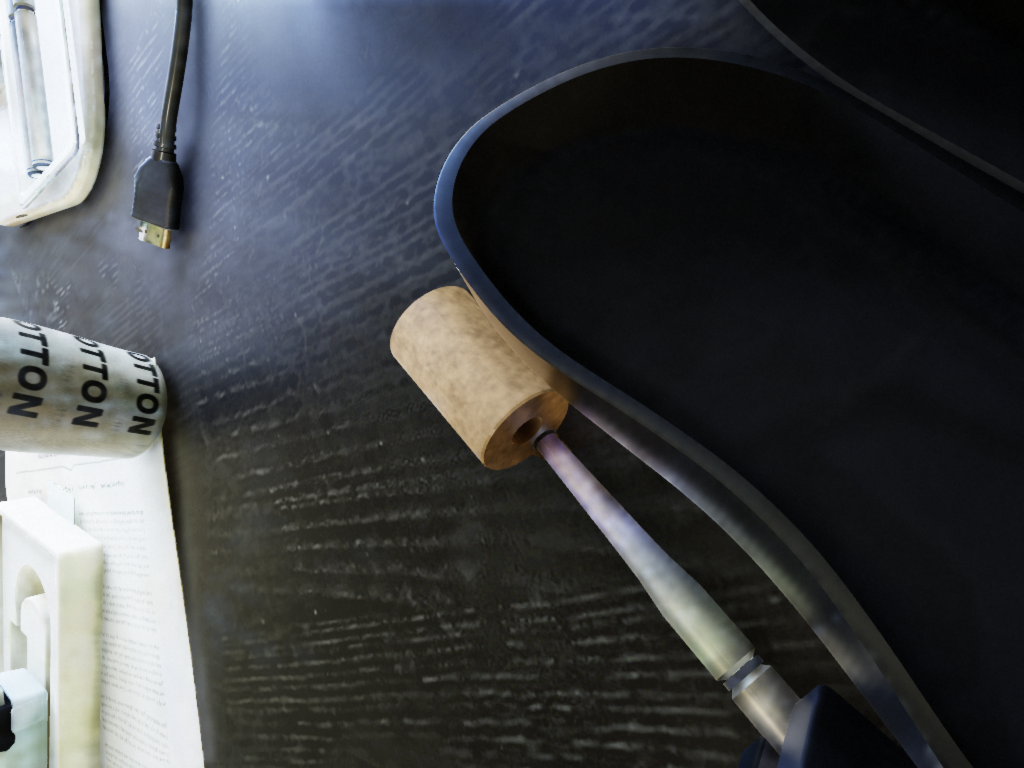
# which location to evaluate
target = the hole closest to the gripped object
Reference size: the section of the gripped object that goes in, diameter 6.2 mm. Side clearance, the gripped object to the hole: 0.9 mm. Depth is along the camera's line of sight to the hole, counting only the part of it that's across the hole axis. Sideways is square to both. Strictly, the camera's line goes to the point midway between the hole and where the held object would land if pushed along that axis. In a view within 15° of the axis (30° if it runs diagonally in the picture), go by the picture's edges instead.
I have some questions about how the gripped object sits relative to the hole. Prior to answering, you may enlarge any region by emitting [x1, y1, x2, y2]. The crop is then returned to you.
[470, 350, 650, 530]
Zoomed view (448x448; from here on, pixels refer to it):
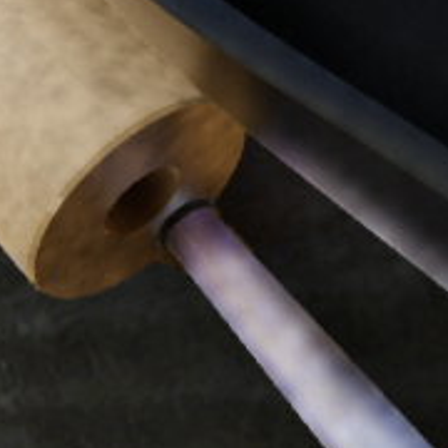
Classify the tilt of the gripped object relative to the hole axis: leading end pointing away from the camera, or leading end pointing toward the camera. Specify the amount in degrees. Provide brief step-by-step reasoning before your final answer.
If it were straight, the gripped object would be seen about 67° from end-on
It's seen about 68° from end-on
Its back end leans 68 - 67 = 1° away from the camera, so its leading end points toward the camera
Final answer: 1° toward
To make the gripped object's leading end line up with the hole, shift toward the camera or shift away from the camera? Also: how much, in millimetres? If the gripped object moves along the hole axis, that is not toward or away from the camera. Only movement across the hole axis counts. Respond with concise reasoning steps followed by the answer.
Leading end at (182, 220), hole at (142, 202)
Gap along the axis ≈ 0.4 mm
Pushed straight in, it lands at (179, 217)
Its miss has a component of 36.3 px away from the camera
Scale that way ≈ 4.73 px/mm
Offset = 36.3 / 4.73 = 7.7 mm
Final answer: 7.7 mm toward
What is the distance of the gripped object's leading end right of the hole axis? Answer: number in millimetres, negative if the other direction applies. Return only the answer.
+1.6
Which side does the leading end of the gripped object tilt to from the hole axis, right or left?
right
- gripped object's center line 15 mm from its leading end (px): (288, 345)
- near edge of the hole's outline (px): (128, 187)
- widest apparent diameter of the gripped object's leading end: 70 px
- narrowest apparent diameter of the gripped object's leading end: 26 px
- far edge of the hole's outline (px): (155, 217)
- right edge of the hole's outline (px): (177, 170)
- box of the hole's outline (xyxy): [103, 167, 179, 237]
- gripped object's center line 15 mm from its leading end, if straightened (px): (291, 341)
